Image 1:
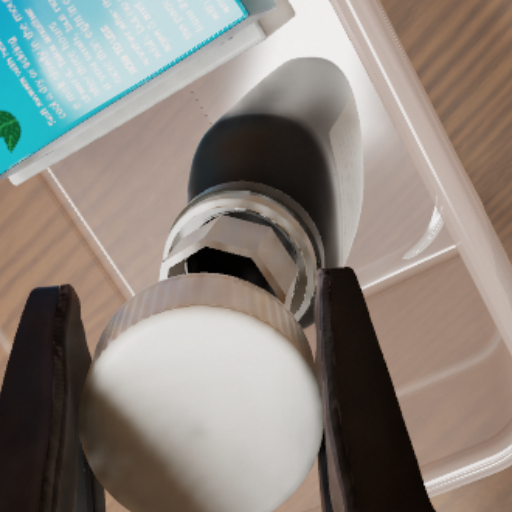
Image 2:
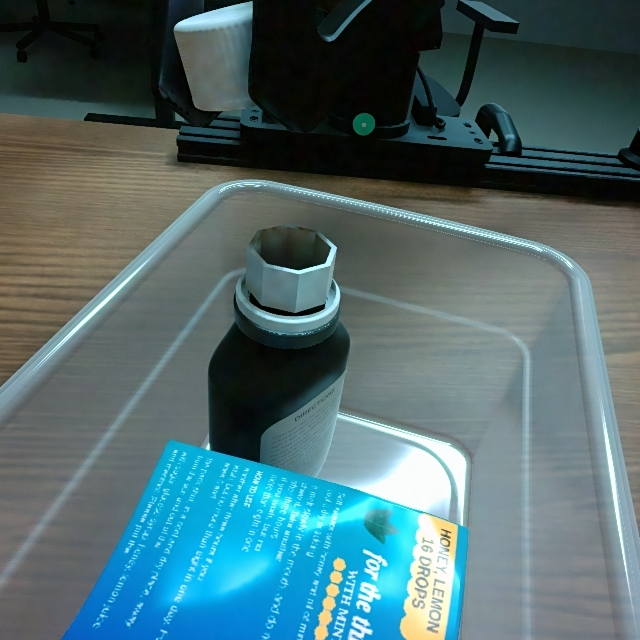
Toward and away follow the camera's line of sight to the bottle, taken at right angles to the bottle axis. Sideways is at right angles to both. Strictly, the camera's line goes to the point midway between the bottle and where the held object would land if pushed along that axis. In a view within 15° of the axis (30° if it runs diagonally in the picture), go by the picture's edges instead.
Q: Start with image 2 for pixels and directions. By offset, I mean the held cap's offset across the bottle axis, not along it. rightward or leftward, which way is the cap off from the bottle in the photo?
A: leftward

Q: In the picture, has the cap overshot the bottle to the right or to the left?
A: It has overshot to the left.

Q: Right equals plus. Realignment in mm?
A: 11 mm

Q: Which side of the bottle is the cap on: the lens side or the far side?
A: the far side

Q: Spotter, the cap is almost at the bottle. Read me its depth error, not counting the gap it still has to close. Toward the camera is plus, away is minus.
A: -1 mm

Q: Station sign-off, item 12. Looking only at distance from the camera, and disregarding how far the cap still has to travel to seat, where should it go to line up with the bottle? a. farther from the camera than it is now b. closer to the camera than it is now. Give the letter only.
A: b

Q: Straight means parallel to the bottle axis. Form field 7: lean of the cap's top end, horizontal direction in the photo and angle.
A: Left, 17°

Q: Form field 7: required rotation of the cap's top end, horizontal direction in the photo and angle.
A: Right, 17°

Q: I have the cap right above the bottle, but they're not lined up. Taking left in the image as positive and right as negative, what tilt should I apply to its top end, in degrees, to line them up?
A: -17°

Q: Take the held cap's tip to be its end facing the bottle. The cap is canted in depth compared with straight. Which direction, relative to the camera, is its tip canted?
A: Toward the camera

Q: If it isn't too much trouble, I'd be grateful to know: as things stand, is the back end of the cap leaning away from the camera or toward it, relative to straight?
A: Away
